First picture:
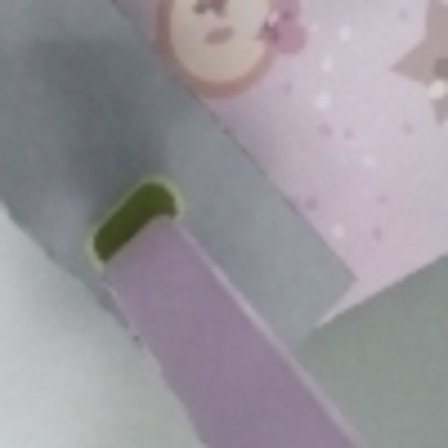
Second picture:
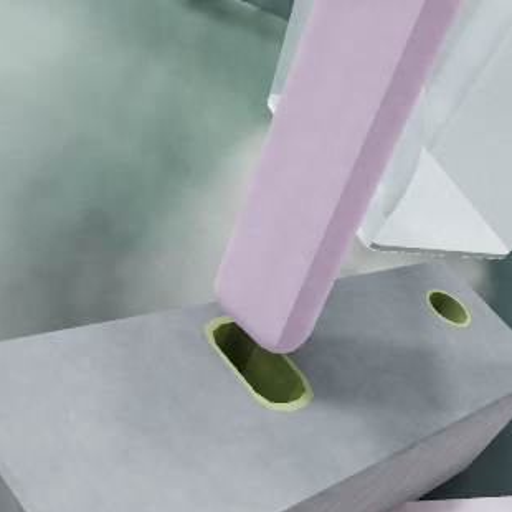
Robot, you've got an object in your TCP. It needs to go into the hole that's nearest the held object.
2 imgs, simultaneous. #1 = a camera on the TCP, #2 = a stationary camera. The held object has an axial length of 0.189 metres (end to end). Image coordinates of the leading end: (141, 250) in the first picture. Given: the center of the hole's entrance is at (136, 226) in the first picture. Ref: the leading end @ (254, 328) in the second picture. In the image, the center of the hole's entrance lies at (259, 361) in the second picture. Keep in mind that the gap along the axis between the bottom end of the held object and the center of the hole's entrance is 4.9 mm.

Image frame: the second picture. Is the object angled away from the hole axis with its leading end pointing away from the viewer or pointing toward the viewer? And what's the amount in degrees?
toward, 6 deg

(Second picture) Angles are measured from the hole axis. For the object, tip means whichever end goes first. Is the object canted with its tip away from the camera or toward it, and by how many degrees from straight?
Tip toward the camera, 6°

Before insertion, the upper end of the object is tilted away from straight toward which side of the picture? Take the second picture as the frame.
Left

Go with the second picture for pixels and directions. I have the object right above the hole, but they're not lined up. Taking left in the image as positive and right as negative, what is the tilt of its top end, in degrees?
6°
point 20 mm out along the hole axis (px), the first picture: (181, 257)
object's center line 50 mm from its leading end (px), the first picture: (231, 377)
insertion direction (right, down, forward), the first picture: [-0.42, -0.04, 0.91]
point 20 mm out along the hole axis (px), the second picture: (319, 255)
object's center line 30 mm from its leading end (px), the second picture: (334, 124)
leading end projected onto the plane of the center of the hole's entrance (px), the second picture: (241, 352)
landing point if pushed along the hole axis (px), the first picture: (131, 243)

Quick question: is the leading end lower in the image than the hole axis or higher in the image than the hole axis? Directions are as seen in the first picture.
lower

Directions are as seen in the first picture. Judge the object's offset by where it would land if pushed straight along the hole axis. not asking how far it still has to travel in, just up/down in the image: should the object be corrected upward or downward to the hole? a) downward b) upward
b

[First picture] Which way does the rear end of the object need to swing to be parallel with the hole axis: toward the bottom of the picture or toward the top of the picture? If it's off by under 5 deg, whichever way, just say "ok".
ok
